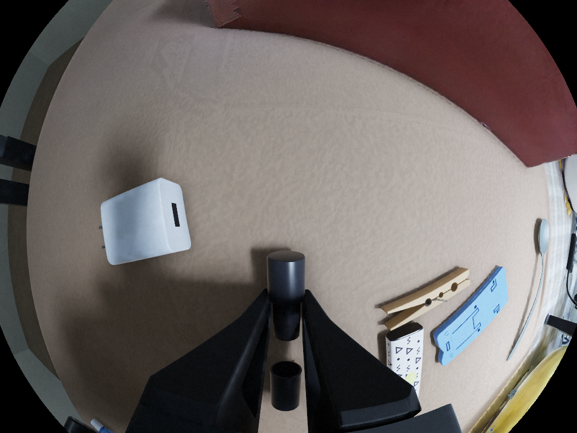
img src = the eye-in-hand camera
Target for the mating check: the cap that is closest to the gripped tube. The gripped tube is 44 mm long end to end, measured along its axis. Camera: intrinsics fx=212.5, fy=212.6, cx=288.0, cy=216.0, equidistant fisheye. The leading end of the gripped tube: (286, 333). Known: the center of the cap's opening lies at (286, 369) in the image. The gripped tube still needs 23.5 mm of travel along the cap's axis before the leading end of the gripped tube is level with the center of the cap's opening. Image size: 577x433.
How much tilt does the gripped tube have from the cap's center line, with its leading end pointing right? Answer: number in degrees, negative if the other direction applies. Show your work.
Leading end at (286, 333)
30 mm back along its center line: (286, 282)
If it were straight, that would be at (287, 279)
The difference has a component of 1.4 px left
At about 2.08 px/mm, that's 1.4 / 2.08 = 0.7 mm
Its back end leans asin(0.7 / 30) = 1° that way, so its leading end points right
=> +1
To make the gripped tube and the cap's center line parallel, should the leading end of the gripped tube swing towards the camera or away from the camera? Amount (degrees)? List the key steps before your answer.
If it were straight, the gripped tube would be seen about 61° from end-on
It's seen about 53° from end-on
Its back end leans 61 - 53 = 8° towards the camera, so its leading end points away from the camera
=> 8° towards
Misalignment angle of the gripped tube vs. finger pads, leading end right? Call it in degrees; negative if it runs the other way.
+1
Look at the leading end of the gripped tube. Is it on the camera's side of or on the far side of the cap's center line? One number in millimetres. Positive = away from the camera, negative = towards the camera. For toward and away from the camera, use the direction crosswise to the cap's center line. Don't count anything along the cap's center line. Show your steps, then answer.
Leading end at (286, 333), cap at (286, 369)
Gap along the axis ≈ 23.5 mm
Pushed straight in, it lands at (286, 367)
Its miss has a component of 1.9 px away from the camera
Scale that way ≈ 1.01 px/mm
Offset = 1.9 / 1.01 = 1.9 mm
=> +1.9
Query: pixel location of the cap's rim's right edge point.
(300, 369)
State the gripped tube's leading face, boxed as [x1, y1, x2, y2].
[273, 326, 299, 341]
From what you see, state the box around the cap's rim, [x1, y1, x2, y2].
[272, 361, 300, 377]
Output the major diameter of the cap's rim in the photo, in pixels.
28
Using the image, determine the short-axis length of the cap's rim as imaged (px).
16
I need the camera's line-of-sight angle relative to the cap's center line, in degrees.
52
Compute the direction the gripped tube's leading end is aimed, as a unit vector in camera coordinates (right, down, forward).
[0.00, 0.99, 0.10]
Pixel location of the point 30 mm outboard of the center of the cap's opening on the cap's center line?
(287, 324)
